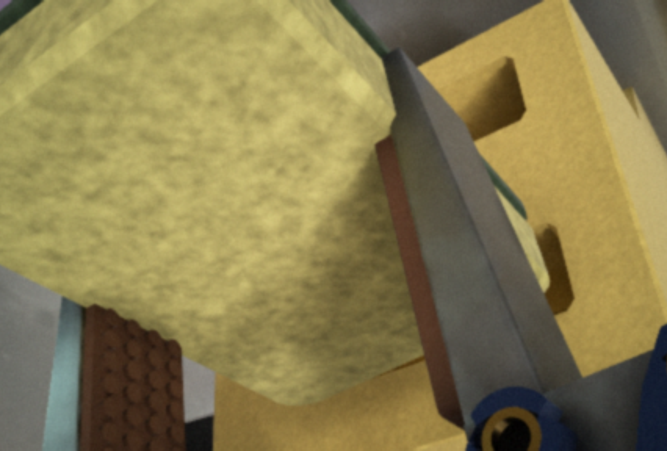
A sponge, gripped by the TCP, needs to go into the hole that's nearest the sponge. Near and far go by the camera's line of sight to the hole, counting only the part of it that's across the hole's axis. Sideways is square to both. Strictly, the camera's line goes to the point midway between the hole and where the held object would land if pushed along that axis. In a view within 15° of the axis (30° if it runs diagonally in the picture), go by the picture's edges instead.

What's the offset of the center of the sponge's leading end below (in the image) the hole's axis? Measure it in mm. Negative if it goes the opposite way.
4.2

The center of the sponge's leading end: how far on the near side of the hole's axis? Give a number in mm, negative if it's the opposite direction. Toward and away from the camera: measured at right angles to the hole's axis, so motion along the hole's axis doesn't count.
9.0

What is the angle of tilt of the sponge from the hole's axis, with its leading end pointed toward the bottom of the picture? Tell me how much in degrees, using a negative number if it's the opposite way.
0

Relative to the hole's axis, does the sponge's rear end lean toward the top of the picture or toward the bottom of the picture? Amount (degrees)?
0°

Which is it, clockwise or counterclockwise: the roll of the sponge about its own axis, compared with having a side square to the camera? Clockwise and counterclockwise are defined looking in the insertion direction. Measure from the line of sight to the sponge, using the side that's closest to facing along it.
Clockwise

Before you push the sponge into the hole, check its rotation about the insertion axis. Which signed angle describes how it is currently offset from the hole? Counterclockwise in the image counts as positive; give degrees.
+5°
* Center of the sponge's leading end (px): (410, 317)
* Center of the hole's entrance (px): (433, 311)
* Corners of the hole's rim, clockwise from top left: (317, 313), (554, 219), (576, 307), (321, 396)
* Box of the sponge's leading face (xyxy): [294, 218, 550, 411]
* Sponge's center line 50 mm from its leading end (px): (255, 201)
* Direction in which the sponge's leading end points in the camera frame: [0.56, 0.45, 0.70]
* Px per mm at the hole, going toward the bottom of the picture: 4.4
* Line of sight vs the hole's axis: 38°
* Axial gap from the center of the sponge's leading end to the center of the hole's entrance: 16.3 mm
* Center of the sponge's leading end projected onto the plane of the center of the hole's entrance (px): (448, 346)
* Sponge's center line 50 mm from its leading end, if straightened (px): (254, 199)
